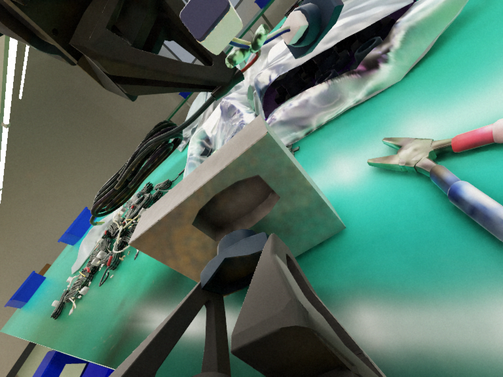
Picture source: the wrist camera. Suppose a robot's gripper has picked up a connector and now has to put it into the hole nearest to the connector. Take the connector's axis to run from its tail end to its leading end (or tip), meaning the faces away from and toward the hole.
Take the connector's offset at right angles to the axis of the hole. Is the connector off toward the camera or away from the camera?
away from the camera
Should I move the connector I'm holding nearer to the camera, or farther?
I should move it nearer.
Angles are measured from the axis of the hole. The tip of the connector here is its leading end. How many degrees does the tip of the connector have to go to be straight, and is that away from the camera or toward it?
8.3°, away from the camera
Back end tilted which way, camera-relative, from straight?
Away from the camera.
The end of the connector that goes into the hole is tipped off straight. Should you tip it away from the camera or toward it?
away
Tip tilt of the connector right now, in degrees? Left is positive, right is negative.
+6.7°
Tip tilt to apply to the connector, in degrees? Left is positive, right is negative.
-6.7°
